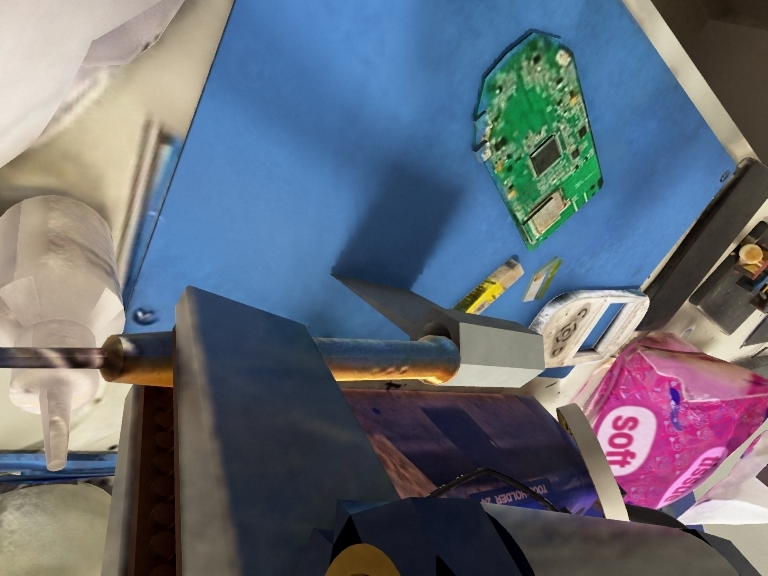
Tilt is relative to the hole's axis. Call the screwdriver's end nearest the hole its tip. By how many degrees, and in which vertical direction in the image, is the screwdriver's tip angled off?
2° up
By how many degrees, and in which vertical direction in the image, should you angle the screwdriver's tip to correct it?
2° down
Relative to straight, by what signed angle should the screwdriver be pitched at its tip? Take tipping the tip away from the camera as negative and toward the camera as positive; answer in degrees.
+14°
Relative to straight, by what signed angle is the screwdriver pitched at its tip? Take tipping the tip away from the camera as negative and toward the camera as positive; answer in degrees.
-14°
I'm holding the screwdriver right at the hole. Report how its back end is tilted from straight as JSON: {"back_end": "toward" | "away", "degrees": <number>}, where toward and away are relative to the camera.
{"back_end": "toward", "degrees": 14}
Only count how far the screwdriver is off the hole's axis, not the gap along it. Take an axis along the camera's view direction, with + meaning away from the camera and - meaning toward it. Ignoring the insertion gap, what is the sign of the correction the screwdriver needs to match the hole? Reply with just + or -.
+
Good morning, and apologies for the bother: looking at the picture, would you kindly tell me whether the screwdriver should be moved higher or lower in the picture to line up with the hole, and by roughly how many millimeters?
Higher, by 4 mm
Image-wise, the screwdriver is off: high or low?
Low
